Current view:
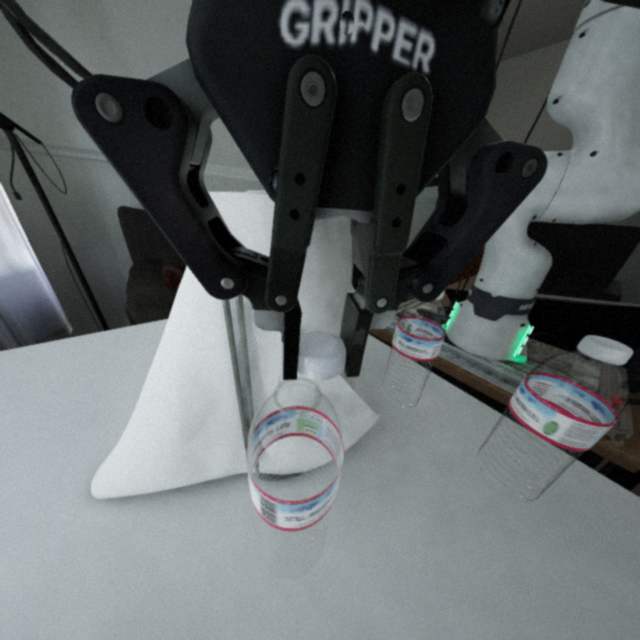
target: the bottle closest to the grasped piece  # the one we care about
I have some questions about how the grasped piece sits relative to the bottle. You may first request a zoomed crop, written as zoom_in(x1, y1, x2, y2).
zoom_in(260, 310, 380, 430)
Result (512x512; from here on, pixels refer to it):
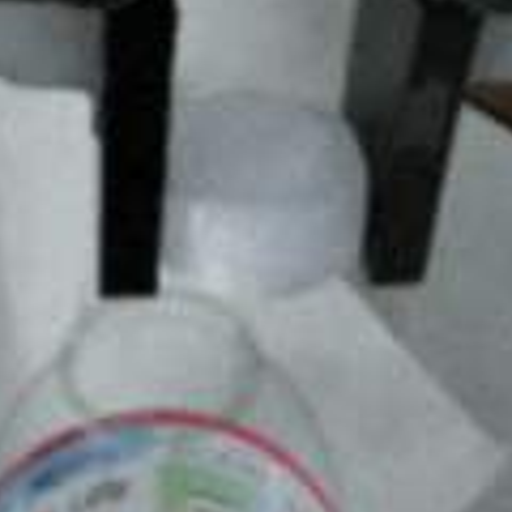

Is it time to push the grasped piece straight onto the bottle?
Not yet. Shift the grasped piece 10.5 mm left and 1.9 mm toward the camera. Then slide it straight on.
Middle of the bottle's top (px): (164, 299)
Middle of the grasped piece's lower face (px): (251, 222)
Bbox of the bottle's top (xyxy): [77, 243, 250, 365]
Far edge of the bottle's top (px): (170, 242)
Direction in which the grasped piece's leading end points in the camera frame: [-0.07, 0.88, 0.48]
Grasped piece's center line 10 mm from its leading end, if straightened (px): (256, 156)
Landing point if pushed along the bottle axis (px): (245, 293)
